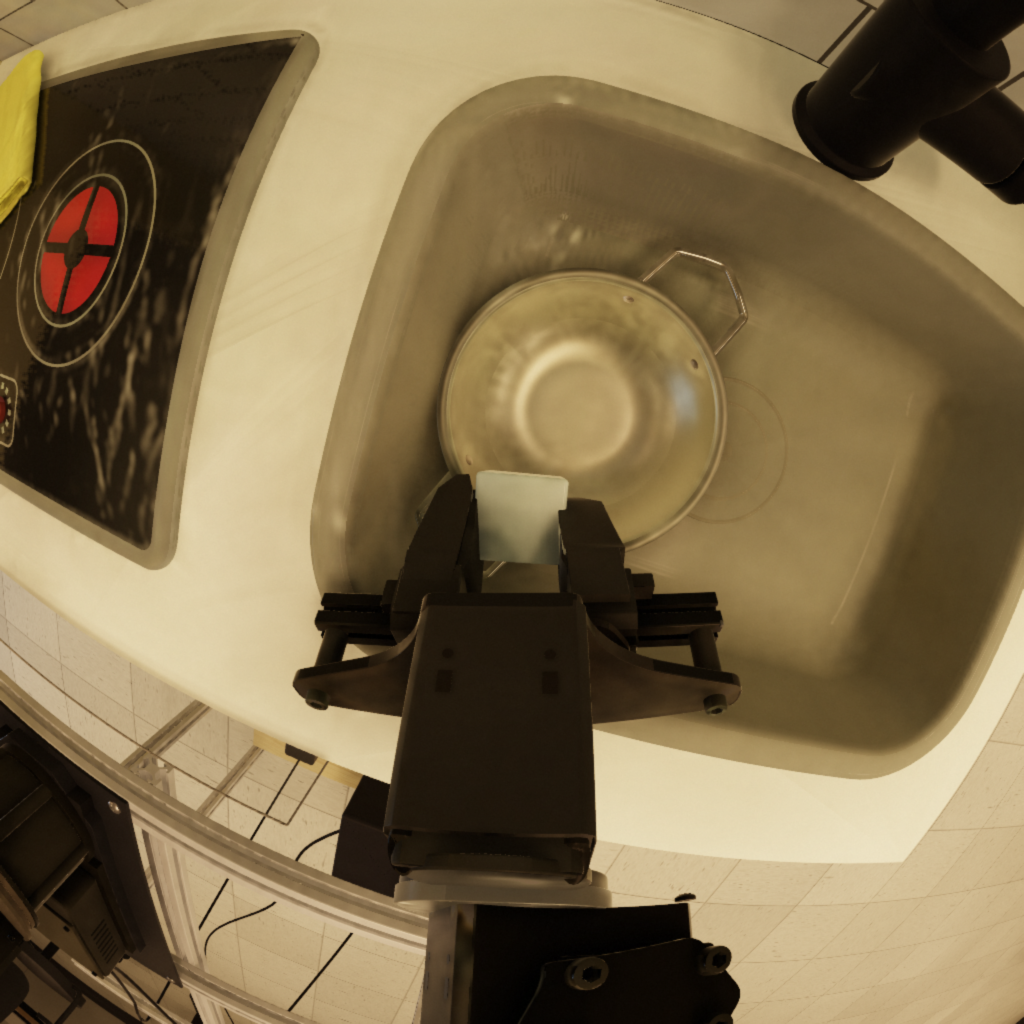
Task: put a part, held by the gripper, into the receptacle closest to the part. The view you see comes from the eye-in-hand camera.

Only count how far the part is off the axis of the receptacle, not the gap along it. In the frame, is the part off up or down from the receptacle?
down

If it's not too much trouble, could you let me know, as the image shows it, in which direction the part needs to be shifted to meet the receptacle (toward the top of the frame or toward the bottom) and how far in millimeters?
Toward the top of the frame, 30.9 mm

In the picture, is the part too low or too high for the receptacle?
It's too low in the picture.

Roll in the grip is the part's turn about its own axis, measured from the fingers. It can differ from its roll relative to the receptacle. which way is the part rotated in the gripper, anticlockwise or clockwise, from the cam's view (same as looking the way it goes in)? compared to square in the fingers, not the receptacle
clockwise

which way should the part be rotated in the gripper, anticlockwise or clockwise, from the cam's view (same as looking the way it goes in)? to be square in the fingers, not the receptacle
anticlockwise

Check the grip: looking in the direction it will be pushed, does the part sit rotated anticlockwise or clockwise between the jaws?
It sits rotated clockwise between the jaws.

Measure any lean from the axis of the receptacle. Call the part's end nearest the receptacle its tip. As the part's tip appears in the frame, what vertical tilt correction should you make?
Tip tilted up

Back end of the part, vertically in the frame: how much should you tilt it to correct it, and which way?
4°, down

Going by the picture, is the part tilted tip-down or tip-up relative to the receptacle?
tip-down

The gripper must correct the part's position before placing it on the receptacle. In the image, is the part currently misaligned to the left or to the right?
To the left

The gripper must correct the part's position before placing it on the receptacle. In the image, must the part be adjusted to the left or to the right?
To the right
